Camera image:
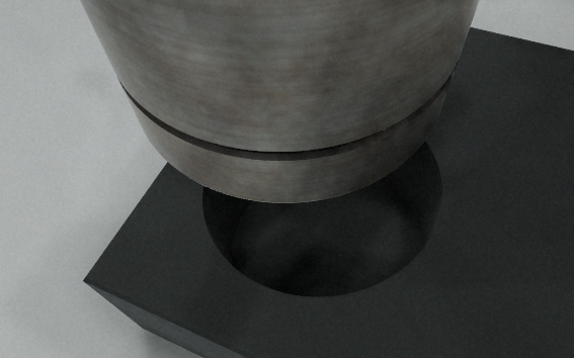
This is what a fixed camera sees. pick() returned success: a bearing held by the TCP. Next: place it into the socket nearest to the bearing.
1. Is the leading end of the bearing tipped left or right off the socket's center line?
Left
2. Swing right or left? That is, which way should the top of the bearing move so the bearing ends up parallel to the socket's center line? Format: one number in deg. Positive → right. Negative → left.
-4
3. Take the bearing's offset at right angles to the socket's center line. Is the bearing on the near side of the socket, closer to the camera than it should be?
Yes
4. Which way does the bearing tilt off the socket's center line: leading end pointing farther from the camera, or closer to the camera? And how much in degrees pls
Farther, 2°
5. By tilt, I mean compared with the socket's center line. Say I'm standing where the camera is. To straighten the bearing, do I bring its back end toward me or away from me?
Away
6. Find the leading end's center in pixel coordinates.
(289, 73)
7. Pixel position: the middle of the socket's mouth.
(320, 184)
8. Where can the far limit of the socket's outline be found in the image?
(308, 96)
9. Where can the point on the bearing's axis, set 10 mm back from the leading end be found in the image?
(286, 22)
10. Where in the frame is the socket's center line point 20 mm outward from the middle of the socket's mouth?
(314, 128)
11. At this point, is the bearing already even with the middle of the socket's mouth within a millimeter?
No
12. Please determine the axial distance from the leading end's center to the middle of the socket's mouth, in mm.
37.2 mm
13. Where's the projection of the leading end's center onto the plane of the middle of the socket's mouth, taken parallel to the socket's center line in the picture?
(306, 194)
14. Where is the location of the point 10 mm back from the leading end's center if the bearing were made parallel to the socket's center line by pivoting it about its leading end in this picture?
(281, 21)
